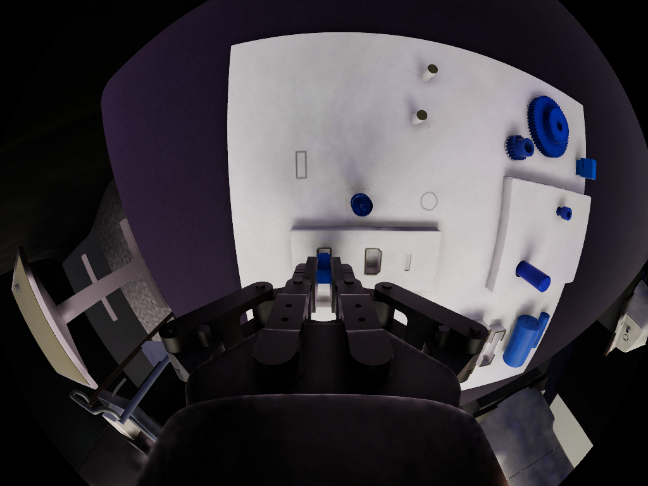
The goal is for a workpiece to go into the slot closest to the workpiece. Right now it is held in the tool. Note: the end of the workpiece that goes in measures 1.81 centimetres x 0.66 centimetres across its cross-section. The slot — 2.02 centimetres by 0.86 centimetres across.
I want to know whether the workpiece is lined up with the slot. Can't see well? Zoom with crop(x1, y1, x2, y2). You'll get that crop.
crop(280, 210, 380, 310)
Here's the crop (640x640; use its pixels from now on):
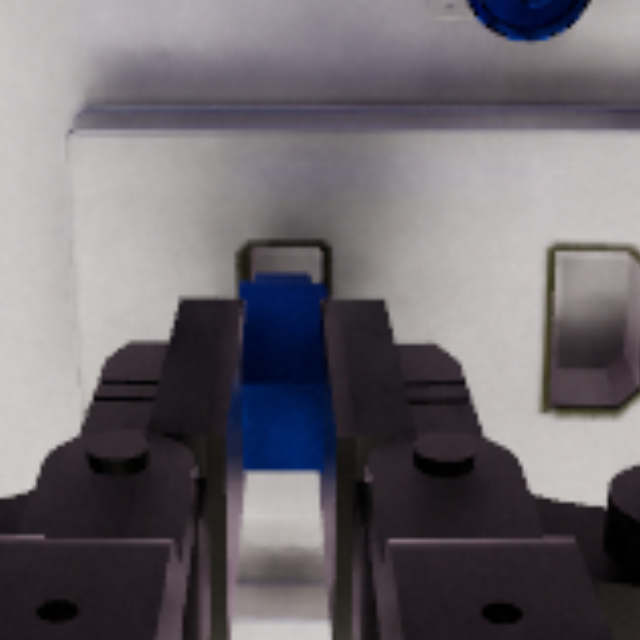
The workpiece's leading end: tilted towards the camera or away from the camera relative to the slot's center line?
away
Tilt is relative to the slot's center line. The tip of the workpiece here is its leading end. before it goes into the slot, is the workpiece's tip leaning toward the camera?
no
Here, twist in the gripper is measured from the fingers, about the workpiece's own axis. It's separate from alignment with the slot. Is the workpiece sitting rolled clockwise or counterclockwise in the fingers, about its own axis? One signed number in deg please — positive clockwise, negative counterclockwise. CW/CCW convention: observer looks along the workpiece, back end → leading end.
-2
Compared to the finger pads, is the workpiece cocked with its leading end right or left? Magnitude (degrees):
1° left
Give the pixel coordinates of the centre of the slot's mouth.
(286, 329)
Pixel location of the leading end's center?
(285, 346)
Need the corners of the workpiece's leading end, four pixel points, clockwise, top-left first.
(254, 273), (310, 271), (315, 417), (260, 419)
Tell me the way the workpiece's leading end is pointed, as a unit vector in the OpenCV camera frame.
[-0.01, -0.22, 0.97]
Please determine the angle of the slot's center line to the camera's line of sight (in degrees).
22
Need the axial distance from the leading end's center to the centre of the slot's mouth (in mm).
4
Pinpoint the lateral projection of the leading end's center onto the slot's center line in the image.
(284, 342)
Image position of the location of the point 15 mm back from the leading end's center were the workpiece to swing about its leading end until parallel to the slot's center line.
(277, 400)
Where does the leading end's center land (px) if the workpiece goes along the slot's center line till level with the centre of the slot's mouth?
(287, 333)
